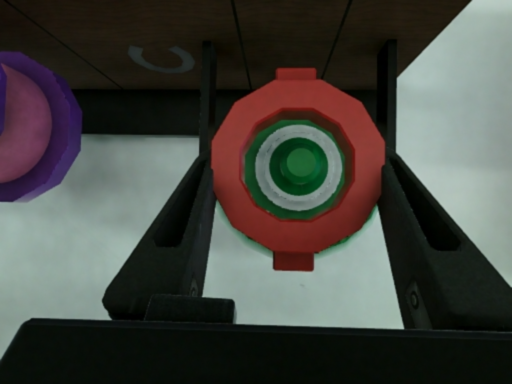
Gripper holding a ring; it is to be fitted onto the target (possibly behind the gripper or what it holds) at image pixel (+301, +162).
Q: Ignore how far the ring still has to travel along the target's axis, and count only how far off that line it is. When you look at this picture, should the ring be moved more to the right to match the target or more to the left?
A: right

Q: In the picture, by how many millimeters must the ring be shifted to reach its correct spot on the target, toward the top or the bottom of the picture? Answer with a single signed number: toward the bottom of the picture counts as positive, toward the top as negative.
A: -6.4 mm

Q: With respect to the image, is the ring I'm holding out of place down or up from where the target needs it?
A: down
